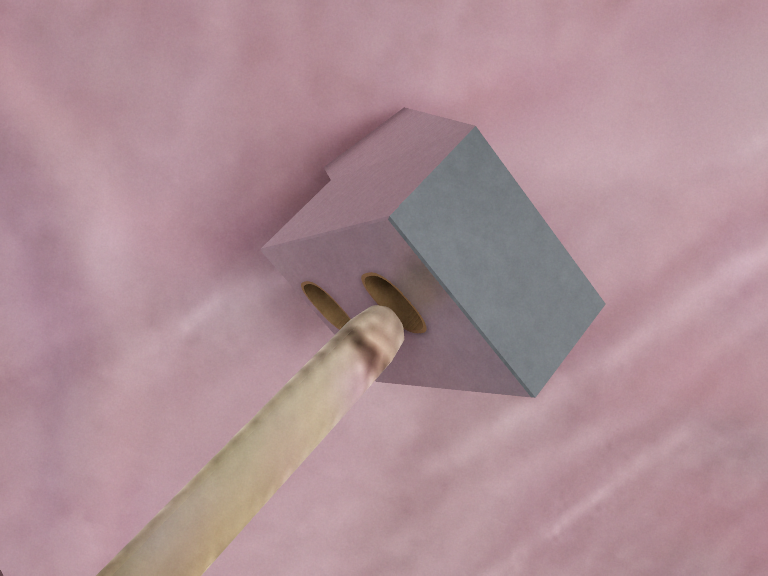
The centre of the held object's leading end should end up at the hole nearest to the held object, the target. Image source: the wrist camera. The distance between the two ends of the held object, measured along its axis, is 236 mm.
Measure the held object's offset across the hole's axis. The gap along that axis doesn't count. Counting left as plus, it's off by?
-2.2 mm
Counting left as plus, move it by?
2.2 mm
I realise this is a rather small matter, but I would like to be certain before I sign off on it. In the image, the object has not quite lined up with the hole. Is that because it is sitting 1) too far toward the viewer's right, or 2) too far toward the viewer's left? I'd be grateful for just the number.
1
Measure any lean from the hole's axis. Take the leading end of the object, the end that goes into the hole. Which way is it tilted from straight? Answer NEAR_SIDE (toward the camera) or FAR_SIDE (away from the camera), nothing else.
FAR_SIDE
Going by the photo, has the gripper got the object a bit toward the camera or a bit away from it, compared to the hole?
A bit away from the camera, 3.3 mm.
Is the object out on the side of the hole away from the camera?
Yes
